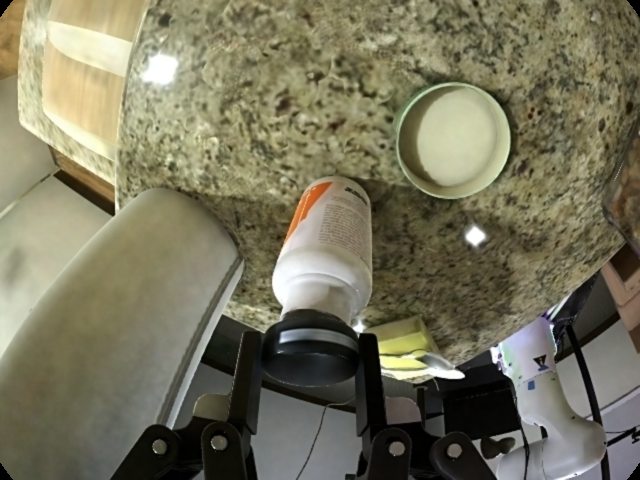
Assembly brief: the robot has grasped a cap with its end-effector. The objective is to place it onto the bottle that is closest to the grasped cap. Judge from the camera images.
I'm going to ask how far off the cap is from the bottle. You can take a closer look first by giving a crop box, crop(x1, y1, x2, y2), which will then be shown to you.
crop(240, 250, 390, 400)
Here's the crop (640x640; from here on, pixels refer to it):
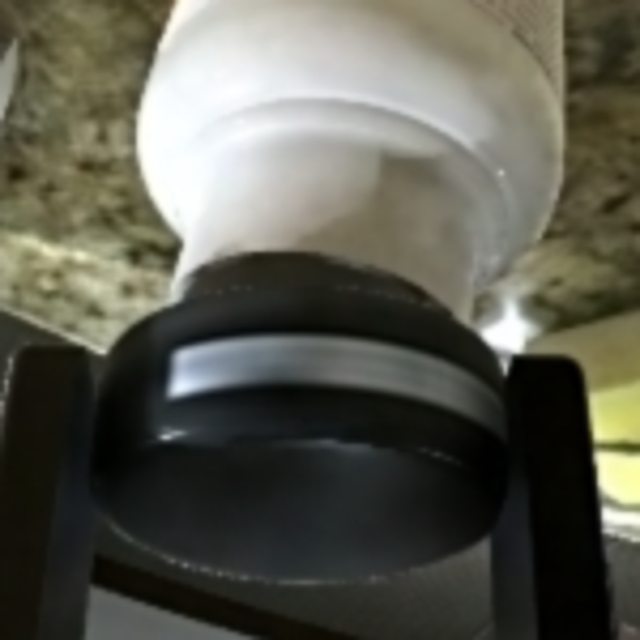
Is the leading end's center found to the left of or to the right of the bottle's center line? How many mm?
0 mm
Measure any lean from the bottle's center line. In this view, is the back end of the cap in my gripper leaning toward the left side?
No
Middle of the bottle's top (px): (315, 341)
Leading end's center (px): (303, 391)
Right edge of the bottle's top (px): (466, 365)
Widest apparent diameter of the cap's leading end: 402 px
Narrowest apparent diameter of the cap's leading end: 193 px
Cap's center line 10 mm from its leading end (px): (301, 480)
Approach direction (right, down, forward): [0.14, -0.63, 0.77]
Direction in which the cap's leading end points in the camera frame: [0.00, -0.64, 0.77]
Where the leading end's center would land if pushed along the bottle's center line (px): (313, 339)
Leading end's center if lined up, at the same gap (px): (305, 393)
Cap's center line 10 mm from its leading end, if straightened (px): (287, 479)
